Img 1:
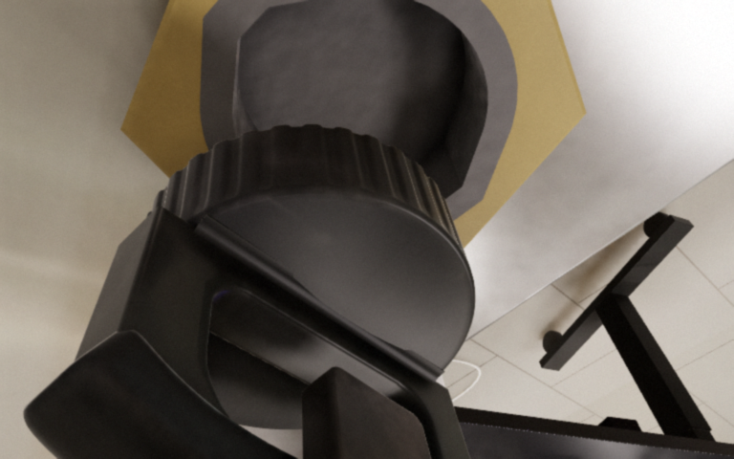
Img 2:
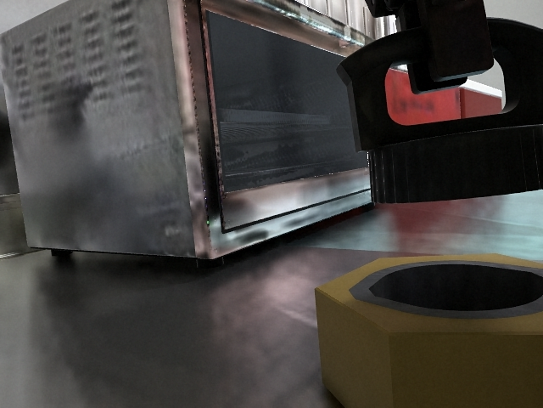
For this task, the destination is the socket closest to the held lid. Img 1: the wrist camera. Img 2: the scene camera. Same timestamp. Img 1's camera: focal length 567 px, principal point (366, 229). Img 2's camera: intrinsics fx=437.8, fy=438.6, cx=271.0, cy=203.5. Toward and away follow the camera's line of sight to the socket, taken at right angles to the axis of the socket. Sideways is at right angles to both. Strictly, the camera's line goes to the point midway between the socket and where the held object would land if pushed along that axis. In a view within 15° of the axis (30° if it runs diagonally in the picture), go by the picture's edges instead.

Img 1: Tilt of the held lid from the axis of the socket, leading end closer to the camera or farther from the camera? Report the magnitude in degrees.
3° farther
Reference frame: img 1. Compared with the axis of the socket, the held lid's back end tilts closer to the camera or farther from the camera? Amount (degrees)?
3° closer
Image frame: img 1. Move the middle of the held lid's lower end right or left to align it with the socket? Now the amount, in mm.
18.9 mm right
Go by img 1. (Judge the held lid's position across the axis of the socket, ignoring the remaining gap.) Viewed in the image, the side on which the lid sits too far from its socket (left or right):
Left
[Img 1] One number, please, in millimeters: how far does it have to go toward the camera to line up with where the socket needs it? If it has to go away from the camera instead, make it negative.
+8.0 mm
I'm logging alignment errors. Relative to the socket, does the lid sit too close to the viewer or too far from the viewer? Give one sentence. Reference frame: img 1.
It sits too far from the viewer.
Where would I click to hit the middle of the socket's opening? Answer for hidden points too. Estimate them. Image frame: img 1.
(363, 122)
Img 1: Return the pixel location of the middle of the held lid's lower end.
(303, 258)
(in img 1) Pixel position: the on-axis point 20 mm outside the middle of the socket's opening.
(371, 162)
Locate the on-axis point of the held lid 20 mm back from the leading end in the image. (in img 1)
(307, 322)
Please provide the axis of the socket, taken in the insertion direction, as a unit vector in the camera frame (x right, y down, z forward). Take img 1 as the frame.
[-0.11, -0.65, 0.75]
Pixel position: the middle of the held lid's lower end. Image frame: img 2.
(457, 193)
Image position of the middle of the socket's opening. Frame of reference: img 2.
(455, 283)
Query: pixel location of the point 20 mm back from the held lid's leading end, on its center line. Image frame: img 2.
(452, 144)
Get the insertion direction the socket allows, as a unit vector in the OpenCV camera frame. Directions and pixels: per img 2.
[0.09, 0.99, 0.10]
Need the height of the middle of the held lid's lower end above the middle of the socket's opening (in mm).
43.7
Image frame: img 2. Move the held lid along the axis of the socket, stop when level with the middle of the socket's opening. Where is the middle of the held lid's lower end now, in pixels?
(462, 298)
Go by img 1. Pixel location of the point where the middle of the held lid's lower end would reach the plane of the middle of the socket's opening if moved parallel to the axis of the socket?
(299, 153)
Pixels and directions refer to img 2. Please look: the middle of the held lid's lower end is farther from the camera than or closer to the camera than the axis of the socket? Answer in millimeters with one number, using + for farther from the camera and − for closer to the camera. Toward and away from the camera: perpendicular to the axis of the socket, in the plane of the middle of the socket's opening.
-20.3
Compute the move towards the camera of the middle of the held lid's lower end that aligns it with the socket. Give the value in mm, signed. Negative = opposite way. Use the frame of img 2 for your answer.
-20.3
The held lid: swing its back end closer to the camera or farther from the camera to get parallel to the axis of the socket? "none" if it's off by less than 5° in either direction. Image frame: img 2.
none
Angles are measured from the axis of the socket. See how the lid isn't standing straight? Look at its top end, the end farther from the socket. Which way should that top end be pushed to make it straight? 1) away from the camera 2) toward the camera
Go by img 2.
2
